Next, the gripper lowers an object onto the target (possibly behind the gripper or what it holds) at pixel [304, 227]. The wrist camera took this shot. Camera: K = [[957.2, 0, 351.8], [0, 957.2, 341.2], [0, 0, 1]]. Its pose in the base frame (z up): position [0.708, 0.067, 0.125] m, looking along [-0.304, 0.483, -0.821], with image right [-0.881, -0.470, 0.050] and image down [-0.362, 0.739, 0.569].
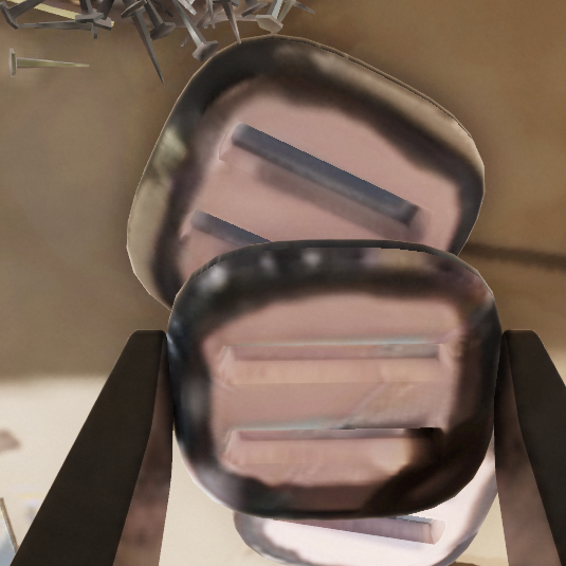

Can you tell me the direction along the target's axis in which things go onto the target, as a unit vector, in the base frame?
[0.00, 0.00, -1.00]
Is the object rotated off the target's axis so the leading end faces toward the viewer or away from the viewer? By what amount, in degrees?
0.4 deg away
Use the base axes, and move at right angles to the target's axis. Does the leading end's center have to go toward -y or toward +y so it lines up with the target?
-y
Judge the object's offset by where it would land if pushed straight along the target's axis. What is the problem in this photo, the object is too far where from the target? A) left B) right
B
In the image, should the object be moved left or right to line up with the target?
Left
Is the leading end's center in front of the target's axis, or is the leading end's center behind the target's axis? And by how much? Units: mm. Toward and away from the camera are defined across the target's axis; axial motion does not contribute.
18 mm behind
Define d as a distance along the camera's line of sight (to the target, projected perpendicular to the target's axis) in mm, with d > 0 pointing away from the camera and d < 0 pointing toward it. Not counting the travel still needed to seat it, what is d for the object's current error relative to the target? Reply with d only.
18
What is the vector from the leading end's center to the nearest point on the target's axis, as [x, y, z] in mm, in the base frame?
[11.7, -14.3, 0.0]
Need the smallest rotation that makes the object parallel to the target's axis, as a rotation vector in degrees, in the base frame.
[0, -1, 0]
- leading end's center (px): (334, 376)
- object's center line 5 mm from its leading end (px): (335, 398)
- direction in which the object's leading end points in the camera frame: [-0.04, -0.56, 0.83]
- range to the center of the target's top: 13.3 cm
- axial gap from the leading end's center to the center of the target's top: 10 mm
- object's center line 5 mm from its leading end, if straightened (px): (335, 398)
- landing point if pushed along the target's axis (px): (332, 335)
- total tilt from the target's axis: 0.6 deg
